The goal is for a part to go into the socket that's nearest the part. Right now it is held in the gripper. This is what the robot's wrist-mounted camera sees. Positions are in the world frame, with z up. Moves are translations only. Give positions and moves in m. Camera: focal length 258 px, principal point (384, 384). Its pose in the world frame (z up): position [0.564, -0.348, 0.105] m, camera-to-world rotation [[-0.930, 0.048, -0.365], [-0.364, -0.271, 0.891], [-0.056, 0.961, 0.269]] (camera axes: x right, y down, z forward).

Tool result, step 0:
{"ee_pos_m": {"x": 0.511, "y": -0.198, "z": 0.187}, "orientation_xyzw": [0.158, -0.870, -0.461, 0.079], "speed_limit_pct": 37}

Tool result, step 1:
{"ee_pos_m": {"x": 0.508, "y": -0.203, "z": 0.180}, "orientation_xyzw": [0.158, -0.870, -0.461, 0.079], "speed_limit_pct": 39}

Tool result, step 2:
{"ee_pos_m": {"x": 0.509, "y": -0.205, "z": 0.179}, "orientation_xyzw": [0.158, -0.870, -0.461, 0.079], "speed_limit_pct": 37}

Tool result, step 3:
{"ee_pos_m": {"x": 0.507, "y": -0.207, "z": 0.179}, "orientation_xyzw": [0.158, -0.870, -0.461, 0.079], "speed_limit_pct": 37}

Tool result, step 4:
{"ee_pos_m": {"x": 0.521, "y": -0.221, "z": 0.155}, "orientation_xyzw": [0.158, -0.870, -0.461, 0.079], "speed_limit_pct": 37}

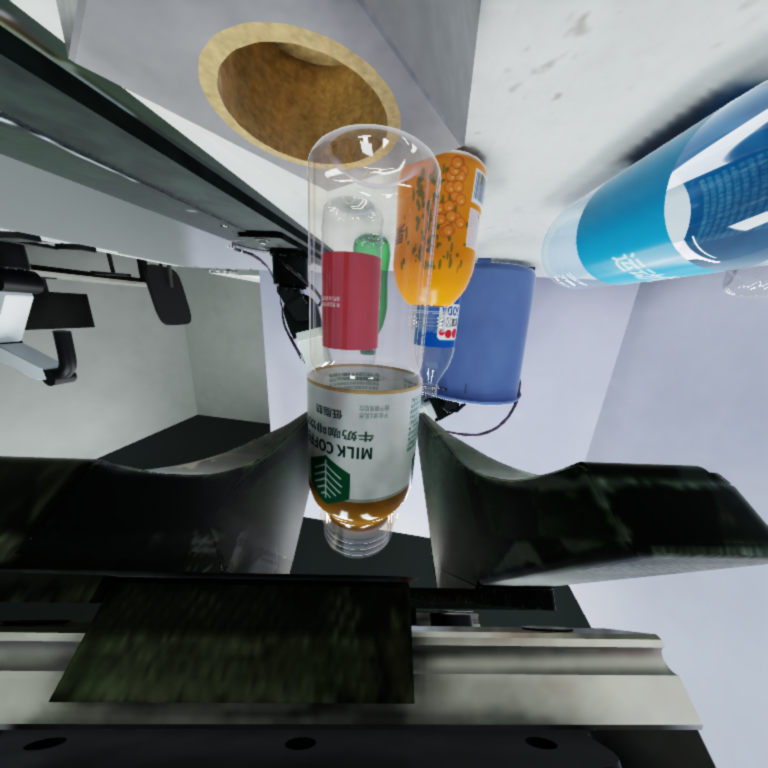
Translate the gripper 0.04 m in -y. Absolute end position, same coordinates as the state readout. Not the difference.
{"x": 0.521, "y": -0.261, "z": 0.155}
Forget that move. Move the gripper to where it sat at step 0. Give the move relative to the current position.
{"x": -0.010, "y": 0.023, "z": 0.032}
